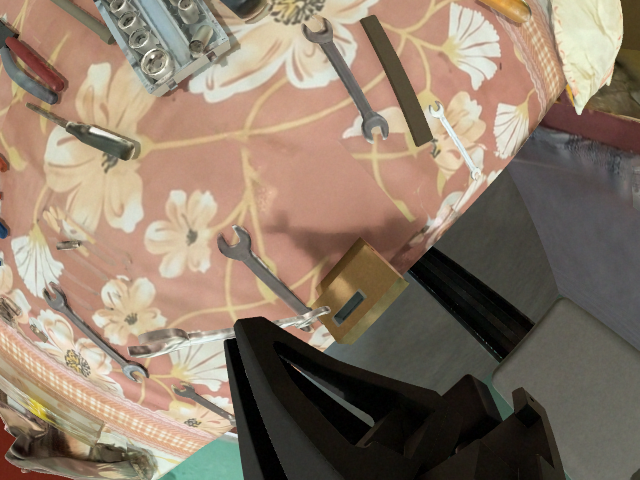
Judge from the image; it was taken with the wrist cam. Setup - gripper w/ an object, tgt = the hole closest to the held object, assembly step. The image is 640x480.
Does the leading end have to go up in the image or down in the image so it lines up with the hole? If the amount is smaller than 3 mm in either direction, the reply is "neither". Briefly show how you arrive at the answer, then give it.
Leading end at (322, 315), hole at (348, 308)
Gap along the axis ≈ 31.8 mm
Pushed straight in, it lands at (350, 321)
Its miss has a component of 12.7 px down in the image
Scale that way ≈ 1.56 px/mm
Offset = 12.7 / 1.56 = 8.1 mm
Answer: Up
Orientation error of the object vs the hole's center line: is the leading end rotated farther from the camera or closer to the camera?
Farther
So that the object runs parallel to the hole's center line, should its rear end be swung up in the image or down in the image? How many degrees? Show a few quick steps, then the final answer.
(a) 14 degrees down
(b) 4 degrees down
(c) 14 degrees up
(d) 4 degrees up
Leading end at (322, 315)
50 mm back along its center line: (255, 328)
If it were straight, that would be at (252, 297)
The difference has a component of 28.6 px down in the image
At about 2.44 px/mm, that's 28.6 / 2.44 = 11.7 mm
Its rear end leans asin(11.7 / 50) = 14° that way, so its leading end points up in the image
Answer: c
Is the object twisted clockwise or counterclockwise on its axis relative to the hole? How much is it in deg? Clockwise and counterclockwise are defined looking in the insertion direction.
Clockwise, 16 degrees
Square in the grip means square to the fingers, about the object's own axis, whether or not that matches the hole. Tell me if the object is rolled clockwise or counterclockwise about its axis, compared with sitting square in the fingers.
Clockwise
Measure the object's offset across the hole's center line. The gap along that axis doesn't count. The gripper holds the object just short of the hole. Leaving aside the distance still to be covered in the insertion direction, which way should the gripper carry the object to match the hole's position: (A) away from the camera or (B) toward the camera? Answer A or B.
A
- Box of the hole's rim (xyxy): [333, 290, 364, 325]
